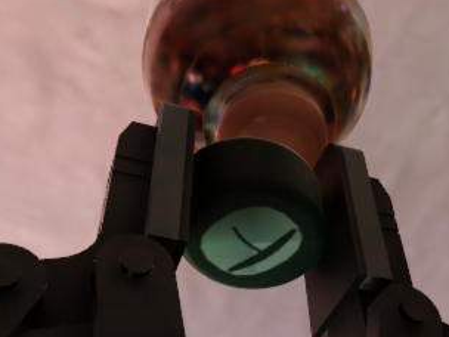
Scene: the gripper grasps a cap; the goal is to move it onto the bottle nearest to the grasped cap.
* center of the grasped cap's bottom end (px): (247, 190)
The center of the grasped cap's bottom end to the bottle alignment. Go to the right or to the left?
right
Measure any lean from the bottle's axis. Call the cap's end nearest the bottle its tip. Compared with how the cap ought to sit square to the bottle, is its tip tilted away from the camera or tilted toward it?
Toward it
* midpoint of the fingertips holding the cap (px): (251, 176)
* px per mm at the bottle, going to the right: 4.4
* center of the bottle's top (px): (275, 156)
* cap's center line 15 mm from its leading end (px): (250, 240)
